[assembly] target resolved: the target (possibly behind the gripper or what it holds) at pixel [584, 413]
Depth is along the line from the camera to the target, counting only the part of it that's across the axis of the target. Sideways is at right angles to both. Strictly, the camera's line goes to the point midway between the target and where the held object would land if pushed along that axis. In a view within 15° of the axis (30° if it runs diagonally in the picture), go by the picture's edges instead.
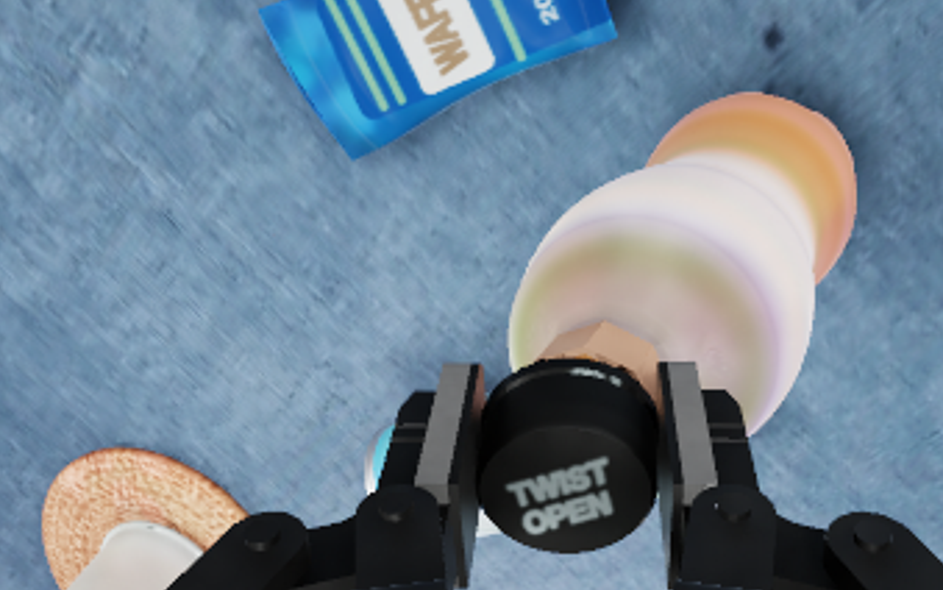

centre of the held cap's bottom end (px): (570, 430)
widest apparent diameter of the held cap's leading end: 180 px
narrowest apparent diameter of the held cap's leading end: 138 px
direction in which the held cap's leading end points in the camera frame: [0.04, -0.63, 0.78]
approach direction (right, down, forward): [0.33, -0.42, 0.85]
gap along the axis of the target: 9 mm
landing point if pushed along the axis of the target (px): (584, 410)

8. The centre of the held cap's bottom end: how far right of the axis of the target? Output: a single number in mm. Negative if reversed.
0

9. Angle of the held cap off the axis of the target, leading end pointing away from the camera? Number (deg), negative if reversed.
-3

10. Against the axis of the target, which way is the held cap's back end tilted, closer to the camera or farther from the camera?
farther

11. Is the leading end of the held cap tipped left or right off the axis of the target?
left
